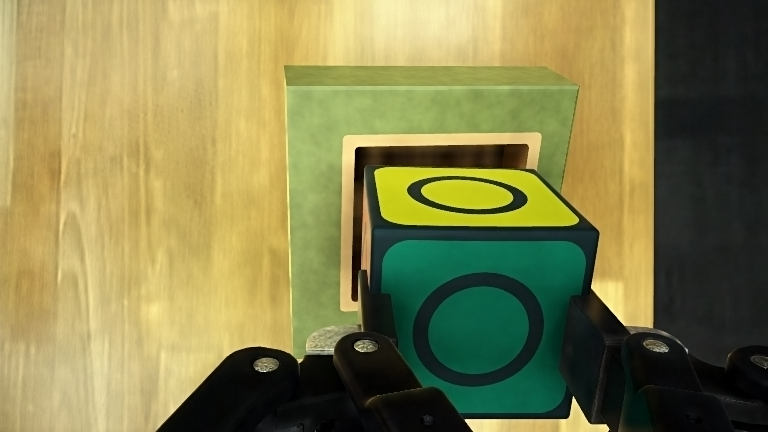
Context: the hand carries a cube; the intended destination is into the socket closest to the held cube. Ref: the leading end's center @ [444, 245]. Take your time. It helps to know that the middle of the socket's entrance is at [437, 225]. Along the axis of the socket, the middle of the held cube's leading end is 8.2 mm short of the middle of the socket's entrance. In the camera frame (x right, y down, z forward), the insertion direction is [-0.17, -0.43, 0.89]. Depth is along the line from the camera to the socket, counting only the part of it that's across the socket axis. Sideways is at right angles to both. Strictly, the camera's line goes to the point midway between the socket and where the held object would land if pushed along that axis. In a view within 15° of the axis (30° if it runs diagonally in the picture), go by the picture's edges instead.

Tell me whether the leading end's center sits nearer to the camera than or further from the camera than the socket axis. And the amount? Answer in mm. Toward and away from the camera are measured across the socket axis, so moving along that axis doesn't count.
Further, 3 mm
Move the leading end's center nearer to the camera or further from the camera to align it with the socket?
Nearer
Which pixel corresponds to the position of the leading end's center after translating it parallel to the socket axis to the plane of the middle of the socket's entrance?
[438, 234]
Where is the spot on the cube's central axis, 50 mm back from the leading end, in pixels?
[474, 321]
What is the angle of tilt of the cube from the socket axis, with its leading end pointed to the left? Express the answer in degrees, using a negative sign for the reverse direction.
-2.7
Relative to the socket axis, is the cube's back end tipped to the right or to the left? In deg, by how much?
Left, 2.7°
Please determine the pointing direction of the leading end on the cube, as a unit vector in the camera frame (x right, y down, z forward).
[-0.06, -0.34, 0.94]
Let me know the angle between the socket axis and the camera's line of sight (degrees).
30.3°
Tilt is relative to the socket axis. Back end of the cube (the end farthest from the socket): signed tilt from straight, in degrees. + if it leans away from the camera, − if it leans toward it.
-8.4°
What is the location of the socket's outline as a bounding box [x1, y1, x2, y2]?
[351, 143, 530, 302]
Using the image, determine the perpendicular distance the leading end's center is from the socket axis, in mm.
3 mm
